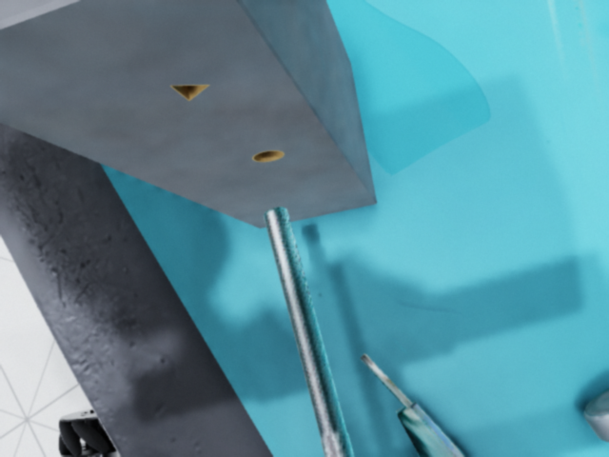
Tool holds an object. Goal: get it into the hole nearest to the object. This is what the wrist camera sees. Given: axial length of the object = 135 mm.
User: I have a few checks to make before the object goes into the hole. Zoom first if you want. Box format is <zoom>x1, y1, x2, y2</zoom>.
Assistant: <zoom>180, 100, 410, 330</zoom>
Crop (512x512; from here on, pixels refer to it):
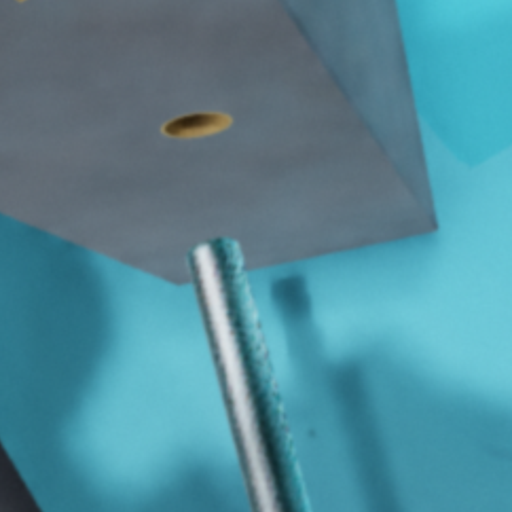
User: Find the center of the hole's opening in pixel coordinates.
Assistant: (196, 125)
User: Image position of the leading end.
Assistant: (210, 245)
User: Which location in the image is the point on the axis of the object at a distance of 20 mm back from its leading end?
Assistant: (264, 448)
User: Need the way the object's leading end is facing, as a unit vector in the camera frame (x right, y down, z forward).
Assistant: [-0.26, -0.94, 0.21]
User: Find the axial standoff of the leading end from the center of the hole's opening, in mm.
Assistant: 10.9 mm
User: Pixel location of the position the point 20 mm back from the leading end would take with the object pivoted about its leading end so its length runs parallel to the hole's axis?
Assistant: (241, 453)
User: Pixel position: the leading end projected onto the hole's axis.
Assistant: (213, 236)
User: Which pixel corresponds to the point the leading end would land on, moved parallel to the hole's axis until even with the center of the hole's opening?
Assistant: (195, 137)
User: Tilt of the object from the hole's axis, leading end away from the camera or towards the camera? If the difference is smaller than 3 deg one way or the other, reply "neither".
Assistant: neither
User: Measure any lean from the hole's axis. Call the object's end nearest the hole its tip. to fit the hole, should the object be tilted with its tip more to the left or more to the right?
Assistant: right
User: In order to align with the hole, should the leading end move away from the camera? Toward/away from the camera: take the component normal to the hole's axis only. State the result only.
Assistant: No
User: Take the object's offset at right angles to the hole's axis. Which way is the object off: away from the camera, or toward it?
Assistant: away
